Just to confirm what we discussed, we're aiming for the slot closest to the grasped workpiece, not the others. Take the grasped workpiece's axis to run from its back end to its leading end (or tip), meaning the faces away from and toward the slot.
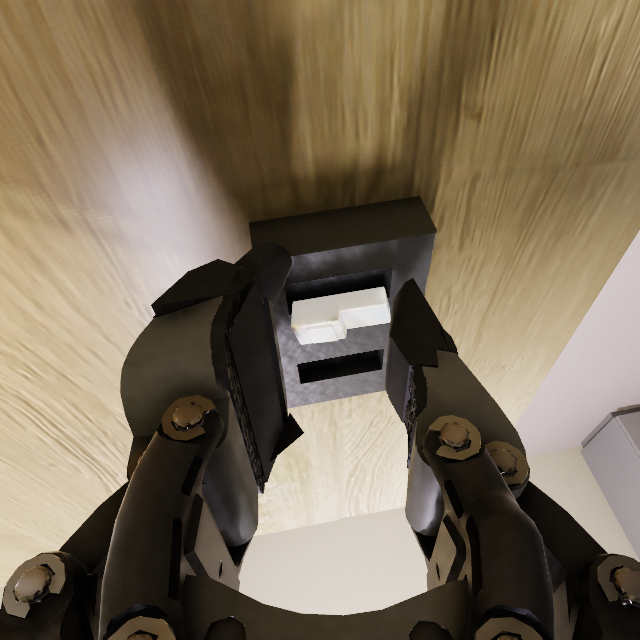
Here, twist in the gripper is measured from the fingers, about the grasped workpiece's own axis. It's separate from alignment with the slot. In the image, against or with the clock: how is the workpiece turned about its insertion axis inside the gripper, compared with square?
against the clock

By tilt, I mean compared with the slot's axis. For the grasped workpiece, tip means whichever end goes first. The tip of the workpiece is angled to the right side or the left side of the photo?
It is angled to the right side.

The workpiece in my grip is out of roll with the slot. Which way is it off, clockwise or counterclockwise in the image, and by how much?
Counterclockwise, by 13°.
